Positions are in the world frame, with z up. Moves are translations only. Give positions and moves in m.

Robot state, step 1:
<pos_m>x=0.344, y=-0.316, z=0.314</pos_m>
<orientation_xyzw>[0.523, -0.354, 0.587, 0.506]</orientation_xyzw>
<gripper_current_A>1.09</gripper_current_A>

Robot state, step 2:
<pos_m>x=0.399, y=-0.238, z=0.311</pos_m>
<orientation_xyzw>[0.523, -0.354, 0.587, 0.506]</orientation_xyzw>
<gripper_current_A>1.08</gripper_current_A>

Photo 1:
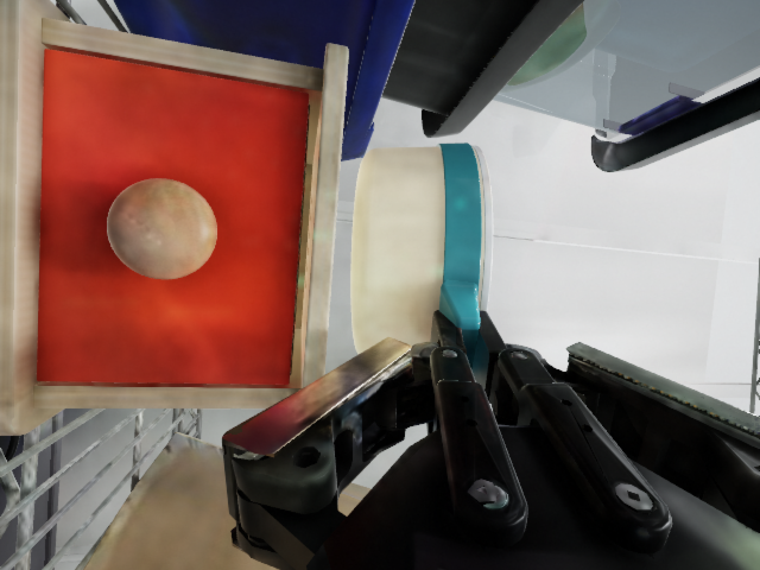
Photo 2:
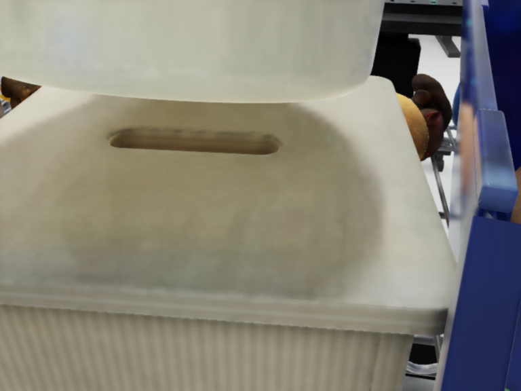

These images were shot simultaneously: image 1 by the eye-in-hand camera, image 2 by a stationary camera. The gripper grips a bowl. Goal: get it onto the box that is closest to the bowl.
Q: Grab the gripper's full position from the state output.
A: x=0.399, y=-0.238, z=0.311
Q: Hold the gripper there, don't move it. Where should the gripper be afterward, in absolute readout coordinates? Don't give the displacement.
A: x=0.399, y=-0.238, z=0.311
